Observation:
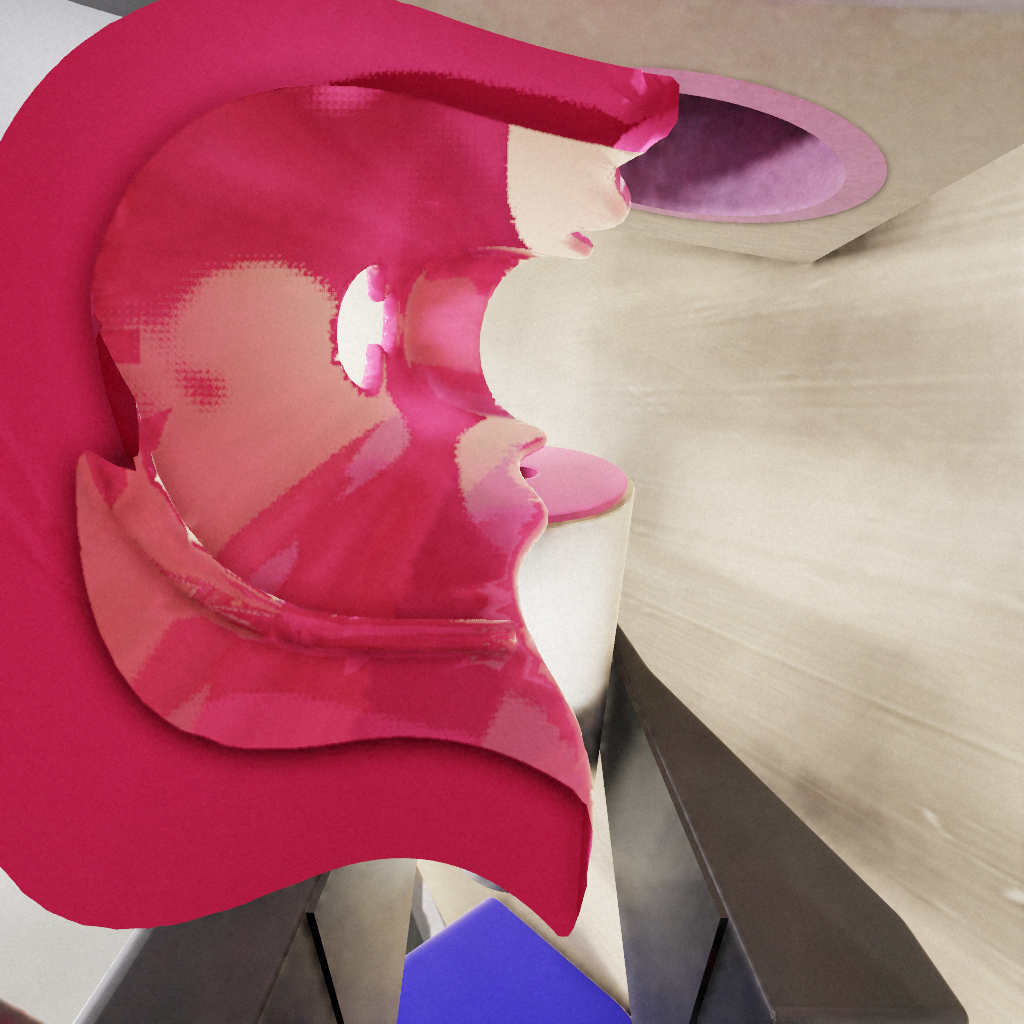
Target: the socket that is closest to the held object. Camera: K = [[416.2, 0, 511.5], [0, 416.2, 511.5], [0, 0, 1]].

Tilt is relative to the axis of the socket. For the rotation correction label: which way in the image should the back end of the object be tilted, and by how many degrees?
Left, 11°
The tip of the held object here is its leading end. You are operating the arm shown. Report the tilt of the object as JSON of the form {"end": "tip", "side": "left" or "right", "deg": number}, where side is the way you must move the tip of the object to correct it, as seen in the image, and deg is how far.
{"end": "tip", "side": "right", "deg": 11}
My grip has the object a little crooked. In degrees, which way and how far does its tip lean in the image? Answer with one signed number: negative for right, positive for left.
11°
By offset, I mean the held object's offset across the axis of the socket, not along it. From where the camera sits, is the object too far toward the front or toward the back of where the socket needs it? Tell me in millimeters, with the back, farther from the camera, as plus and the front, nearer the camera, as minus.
-7.1 mm
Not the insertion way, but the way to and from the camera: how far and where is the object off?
7.1 mm too close to the camera
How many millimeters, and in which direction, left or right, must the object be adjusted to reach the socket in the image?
11.6 mm, right
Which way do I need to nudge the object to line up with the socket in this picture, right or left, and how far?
Right, 11.6 mm
